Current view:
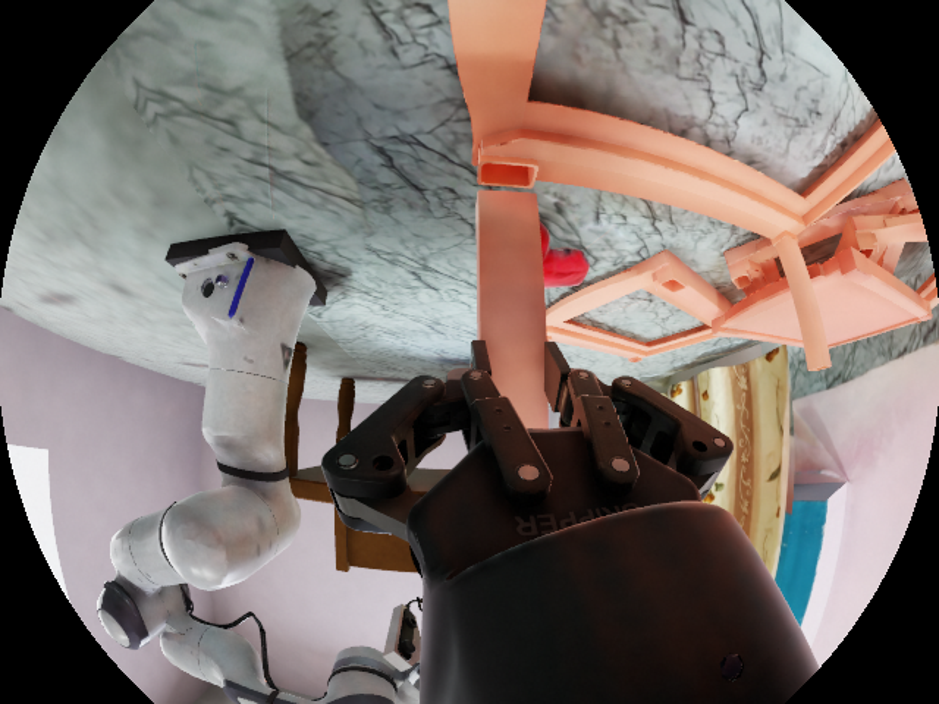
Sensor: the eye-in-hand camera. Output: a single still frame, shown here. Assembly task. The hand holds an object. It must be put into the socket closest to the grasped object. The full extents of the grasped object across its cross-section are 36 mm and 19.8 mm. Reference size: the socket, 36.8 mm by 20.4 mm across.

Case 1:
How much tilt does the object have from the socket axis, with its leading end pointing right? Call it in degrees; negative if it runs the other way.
-0.4
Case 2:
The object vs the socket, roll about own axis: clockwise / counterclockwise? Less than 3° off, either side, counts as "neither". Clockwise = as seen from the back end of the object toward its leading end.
neither
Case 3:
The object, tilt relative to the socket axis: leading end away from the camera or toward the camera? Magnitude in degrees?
Toward, 8.6°
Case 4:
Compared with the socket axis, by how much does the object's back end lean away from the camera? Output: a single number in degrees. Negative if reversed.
8.6
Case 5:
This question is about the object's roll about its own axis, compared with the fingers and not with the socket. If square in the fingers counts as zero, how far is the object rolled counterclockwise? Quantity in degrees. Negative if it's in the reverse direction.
0.2
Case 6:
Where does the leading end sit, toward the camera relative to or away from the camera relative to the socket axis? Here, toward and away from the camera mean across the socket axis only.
Toward
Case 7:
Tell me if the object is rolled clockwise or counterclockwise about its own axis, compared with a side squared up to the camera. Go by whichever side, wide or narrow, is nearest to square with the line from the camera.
Clockwise
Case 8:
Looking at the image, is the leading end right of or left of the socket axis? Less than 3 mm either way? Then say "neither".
neither
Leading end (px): [505, 200]
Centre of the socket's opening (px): [507, 174]
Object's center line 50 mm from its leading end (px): [509, 273]
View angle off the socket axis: 43.7°
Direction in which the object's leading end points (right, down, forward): [0.00, -0.99, 0.12]
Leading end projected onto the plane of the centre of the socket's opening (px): [503, 167]
